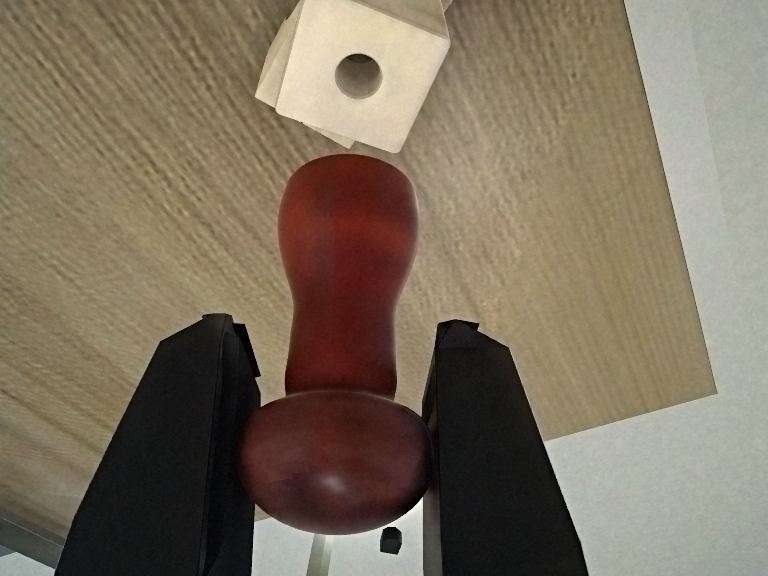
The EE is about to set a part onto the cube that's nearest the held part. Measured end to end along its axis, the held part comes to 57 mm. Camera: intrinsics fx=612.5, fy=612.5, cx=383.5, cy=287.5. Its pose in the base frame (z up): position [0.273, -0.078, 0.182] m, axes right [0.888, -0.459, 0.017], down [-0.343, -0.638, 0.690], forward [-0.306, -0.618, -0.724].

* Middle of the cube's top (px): [358, 79]
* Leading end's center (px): [350, 197]
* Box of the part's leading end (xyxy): [284, 150, 416, 235]
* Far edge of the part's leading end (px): [349, 236]
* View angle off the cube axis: 25°
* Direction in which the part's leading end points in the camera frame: [0.01, -0.86, 0.51]
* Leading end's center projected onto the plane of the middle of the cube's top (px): [354, 113]
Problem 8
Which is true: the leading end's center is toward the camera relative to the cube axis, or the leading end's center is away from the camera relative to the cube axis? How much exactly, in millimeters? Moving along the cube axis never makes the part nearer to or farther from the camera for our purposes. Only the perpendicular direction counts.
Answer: 7.8 mm away
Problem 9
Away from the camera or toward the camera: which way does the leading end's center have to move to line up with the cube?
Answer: Toward
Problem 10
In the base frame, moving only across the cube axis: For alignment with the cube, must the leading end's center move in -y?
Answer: No
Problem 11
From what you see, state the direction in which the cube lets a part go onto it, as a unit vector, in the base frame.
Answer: [0.00, 0.00, -1.00]
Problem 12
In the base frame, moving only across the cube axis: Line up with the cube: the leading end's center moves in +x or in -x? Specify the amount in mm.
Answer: 4.6 mm +x
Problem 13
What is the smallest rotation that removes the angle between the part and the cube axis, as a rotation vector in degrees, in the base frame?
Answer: [-13, 9, 0]
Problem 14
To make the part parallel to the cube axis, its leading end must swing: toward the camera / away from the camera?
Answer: Away
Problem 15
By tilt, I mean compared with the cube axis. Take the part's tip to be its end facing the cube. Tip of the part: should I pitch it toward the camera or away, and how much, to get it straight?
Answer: Away, 16°
